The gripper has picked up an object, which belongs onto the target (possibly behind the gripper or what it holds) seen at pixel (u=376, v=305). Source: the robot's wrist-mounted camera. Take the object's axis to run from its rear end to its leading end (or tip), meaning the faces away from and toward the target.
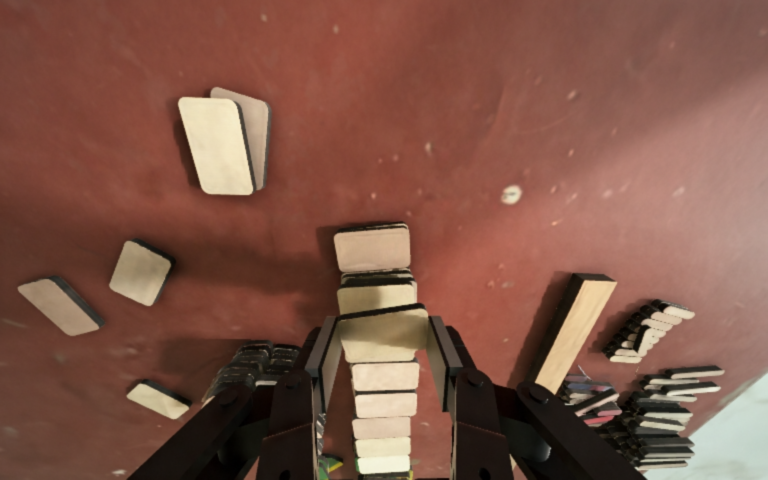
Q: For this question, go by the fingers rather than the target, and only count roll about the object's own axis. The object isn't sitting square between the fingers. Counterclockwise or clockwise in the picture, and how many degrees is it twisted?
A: Counterclockwise, 10°
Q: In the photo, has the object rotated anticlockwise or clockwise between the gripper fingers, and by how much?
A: It has rotated 10° anticlockwise between the fingers.
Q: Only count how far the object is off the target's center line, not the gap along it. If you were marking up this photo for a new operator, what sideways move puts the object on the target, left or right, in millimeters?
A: Left, 5 mm
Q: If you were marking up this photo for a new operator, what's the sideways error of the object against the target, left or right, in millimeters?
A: Right, 5 mm
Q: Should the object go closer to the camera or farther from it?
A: Farther
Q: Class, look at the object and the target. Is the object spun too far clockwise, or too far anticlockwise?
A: anticlockwise
